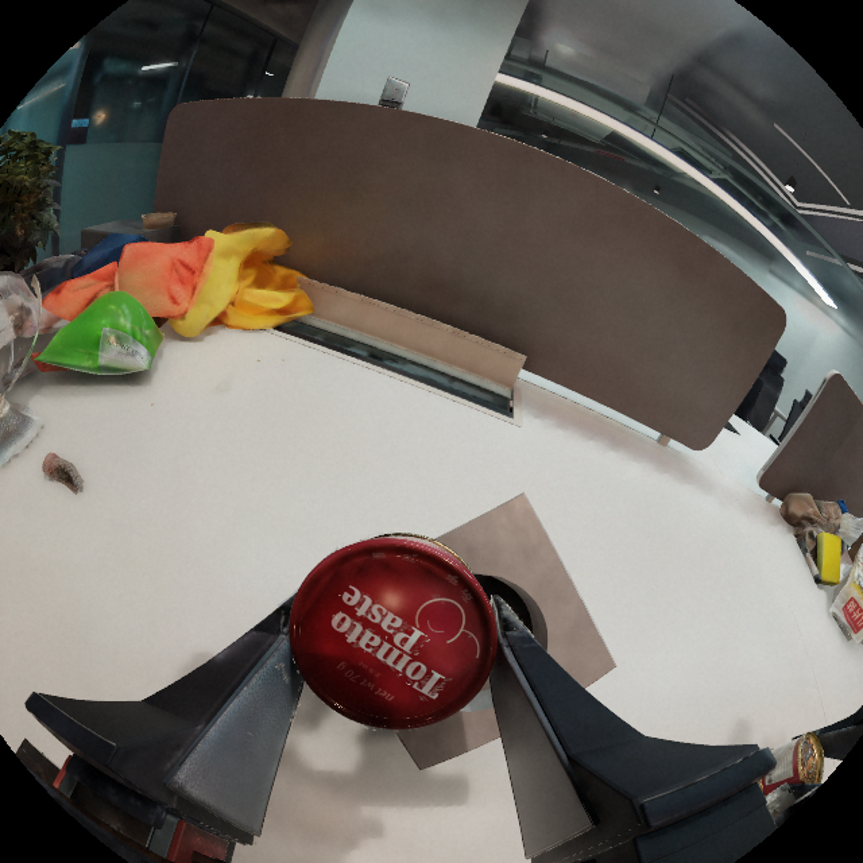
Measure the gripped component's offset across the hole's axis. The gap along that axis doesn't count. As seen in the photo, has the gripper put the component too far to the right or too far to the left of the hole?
It has put it too far to the left.
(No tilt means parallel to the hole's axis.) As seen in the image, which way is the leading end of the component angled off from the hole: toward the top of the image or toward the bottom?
top
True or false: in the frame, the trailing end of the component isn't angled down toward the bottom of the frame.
False
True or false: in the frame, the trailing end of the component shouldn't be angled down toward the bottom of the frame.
True
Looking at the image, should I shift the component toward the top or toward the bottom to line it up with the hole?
Shift it toward the bottom of the image.
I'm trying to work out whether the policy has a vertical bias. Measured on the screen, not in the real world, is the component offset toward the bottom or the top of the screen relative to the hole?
Top
